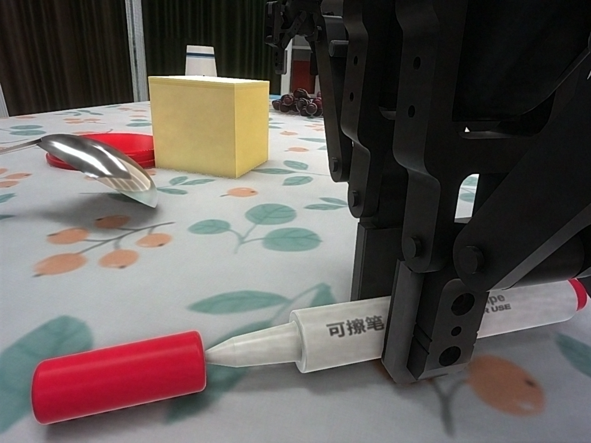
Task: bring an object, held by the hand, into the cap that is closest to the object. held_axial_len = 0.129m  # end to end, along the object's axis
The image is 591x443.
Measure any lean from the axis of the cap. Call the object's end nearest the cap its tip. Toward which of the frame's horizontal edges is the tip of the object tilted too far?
Toward the top edge
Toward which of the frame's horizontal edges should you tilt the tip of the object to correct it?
Toward the bottom edge
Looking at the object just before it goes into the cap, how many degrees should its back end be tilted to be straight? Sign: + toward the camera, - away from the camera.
-5°
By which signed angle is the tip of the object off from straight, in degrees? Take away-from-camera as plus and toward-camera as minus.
+5°
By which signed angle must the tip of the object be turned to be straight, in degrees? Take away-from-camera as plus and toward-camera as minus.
-5°
